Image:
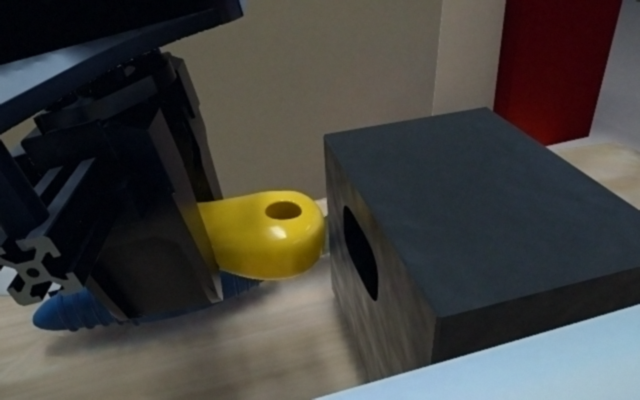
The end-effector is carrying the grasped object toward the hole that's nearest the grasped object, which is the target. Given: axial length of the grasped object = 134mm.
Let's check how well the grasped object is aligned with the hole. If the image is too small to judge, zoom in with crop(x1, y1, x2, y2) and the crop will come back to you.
crop(170, 120, 450, 400)
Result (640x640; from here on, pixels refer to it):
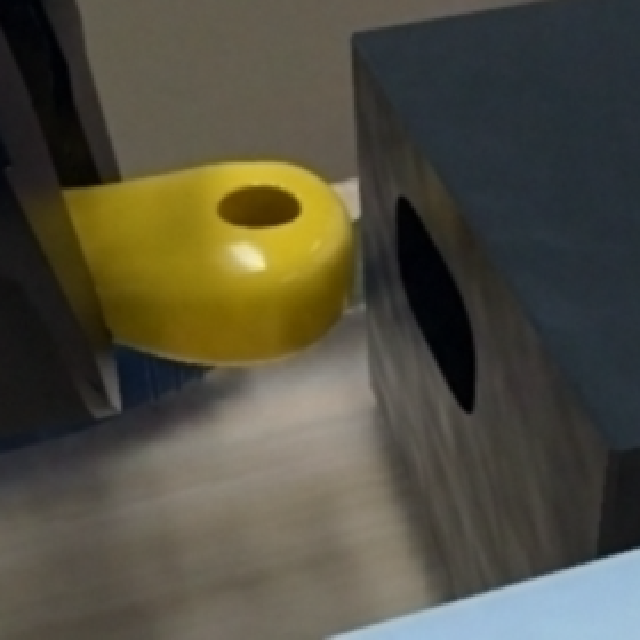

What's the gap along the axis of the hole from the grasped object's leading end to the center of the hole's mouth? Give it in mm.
7.4 mm

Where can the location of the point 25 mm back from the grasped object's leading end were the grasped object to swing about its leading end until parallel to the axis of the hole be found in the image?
(149, 294)

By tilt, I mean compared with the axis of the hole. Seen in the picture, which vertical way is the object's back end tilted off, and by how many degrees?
Up, 9°

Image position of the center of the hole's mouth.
(432, 299)

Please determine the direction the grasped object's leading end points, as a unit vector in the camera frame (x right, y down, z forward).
[1.00, -0.05, 0.09]

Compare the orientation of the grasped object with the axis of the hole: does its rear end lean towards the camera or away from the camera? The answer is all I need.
away

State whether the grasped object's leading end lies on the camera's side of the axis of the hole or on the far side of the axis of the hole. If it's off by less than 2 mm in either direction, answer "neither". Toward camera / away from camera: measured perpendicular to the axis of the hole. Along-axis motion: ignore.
far side

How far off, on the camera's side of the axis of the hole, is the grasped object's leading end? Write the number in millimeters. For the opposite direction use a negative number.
-3.1

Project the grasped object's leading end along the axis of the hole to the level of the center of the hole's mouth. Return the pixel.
(412, 239)

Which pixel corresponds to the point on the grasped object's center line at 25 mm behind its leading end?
(146, 262)

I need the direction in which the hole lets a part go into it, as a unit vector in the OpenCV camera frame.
[0.96, -0.19, 0.19]

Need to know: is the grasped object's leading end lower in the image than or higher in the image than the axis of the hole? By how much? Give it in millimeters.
higher, 7.6 mm

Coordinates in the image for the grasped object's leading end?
(354, 251)
